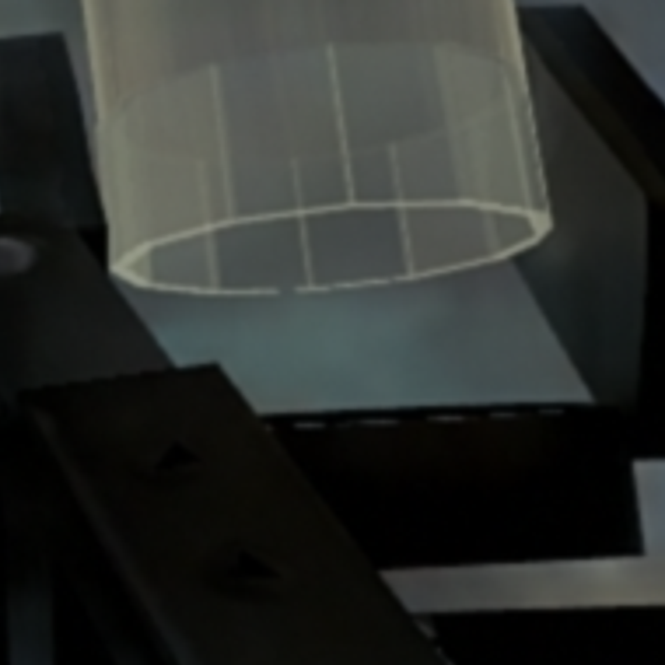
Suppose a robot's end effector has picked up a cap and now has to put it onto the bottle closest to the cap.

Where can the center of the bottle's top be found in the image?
[328, 252]
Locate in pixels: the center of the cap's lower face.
[344, 413]
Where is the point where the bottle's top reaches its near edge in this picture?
[323, 208]
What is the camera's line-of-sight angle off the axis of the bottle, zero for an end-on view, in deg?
79.8
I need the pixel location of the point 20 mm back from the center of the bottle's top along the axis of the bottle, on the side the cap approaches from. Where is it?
[364, 511]
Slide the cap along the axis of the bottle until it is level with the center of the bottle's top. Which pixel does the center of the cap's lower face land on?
[322, 248]
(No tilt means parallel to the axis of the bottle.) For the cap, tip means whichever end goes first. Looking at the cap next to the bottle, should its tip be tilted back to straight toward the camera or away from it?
Its tip should be tilted back away from the camera.
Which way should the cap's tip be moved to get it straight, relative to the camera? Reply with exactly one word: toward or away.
away
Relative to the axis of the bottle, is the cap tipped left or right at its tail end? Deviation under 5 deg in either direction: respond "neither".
neither
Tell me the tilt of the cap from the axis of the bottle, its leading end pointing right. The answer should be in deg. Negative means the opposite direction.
2.2
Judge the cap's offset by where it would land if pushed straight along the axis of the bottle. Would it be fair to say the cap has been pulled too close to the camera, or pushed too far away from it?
pulled
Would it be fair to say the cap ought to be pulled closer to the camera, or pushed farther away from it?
pushed
